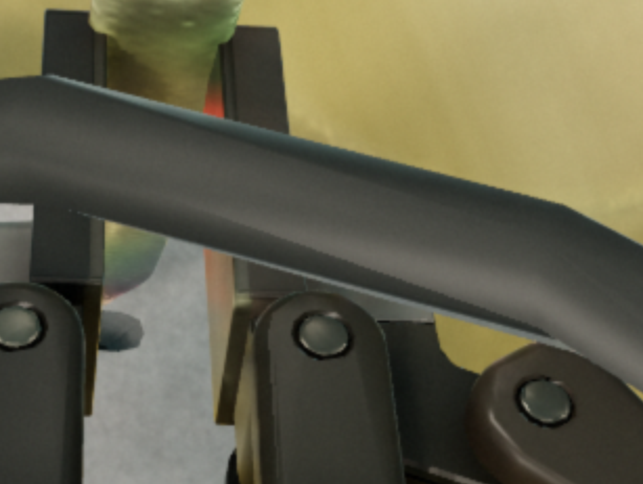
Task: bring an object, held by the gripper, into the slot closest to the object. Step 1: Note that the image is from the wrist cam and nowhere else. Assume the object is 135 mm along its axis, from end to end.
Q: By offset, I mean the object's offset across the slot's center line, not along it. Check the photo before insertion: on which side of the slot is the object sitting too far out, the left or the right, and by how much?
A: The right, 0.6 mm

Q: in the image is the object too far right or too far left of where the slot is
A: too far right

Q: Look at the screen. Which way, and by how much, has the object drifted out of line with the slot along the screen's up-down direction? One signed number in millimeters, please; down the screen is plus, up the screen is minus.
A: -3.5 mm

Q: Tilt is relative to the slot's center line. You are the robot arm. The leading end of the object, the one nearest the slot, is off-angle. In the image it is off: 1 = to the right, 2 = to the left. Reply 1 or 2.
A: 1

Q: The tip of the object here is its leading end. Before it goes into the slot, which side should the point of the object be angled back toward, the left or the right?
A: It should be angled back toward the left.

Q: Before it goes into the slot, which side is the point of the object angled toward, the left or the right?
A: It's angled toward the right.

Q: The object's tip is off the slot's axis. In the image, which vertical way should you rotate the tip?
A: Up

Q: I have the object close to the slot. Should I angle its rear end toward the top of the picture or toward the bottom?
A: Bottom
